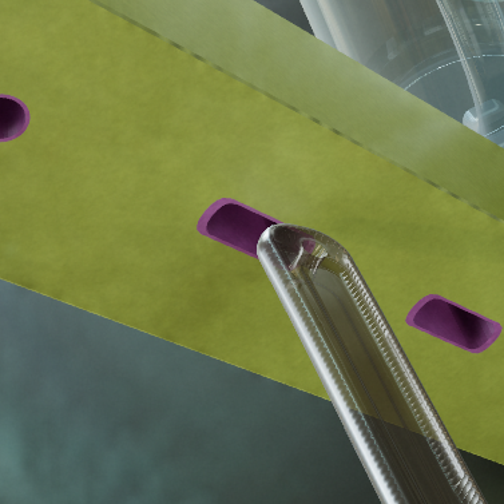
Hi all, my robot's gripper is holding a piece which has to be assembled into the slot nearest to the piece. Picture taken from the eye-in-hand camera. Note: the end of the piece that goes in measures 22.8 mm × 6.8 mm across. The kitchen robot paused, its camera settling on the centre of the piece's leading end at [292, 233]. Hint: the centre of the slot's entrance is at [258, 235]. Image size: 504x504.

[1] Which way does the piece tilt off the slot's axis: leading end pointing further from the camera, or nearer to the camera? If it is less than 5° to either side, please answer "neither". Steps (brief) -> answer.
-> If it were straight, the piece would be seen about 41° from end-on
It's seen about 41° from end-on
Its back end leans 41 - 41 = 0°
Answer: neither

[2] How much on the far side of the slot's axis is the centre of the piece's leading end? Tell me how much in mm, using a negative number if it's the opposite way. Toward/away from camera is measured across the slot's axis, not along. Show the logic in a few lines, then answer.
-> Leading end at [292, 233], slot at [258, 235]
Gap along the axis ≈ 4.5 mm
Pushed straight in, it lands at [288, 221]
Its miss has a component of 2.4 px nearer to the camera
Scale that way ≈ 3.3 px/mm
Offset = 2.4 / 3.3 = 0.7 mm
Answer: -0.7

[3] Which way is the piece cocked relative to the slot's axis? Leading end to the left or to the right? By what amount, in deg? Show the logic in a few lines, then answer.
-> Leading end at [292, 233]
50 mm back along its center line: [370, 381]
If it were straight, that would be at [353, 391]
The difference has a component of 19.2 px to the right
At about 5.17 px/mm, that's 19.2 / 5.17 = 3.7 mm
Its back end leans asin(3.7 / 50) = 4° that way, so its leading end points to the left
Answer: 4° left

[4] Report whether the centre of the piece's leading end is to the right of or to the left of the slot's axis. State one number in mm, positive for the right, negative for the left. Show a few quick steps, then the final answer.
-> Leading end at [292, 233], slot at [258, 235]
Gap along the axis ≈ 4.5 mm
Pushed straight in, it lands at [288, 221]
Its miss has a component of 32.9 px to the right
Scale that way ≈ 4.39 px/mm
Offset = 32.9 / 4.39 = 7.5 mm
Answer: 7.5

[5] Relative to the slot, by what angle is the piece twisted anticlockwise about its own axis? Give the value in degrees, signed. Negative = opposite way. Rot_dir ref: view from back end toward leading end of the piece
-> 12

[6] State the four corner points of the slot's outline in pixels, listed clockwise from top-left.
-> [225, 199], [313, 239], [288, 269], [200, 230]

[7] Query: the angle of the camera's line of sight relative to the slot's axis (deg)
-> 41

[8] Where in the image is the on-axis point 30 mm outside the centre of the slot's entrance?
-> [288, 323]

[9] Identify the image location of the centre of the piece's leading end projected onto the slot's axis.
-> [262, 247]
